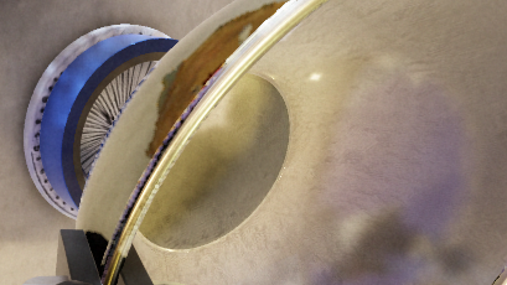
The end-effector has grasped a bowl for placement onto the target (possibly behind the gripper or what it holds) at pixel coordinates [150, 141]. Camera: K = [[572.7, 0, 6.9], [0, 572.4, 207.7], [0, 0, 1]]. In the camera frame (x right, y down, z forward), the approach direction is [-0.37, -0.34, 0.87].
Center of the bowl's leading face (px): (210, 166)
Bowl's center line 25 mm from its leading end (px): (252, 192)
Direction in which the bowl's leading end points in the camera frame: [-0.36, -0.46, 0.81]
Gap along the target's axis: 3.74 cm
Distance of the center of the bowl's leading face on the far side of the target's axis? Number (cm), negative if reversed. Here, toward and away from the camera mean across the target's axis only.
0.46
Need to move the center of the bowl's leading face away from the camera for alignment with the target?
No
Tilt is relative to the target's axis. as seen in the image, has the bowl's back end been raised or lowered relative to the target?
it's been lowered.
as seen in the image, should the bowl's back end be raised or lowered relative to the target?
it should be raised.
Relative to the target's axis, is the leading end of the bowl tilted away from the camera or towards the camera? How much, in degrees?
3 degrees towards
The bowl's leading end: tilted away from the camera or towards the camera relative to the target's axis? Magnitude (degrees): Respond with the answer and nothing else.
3 degrees towards
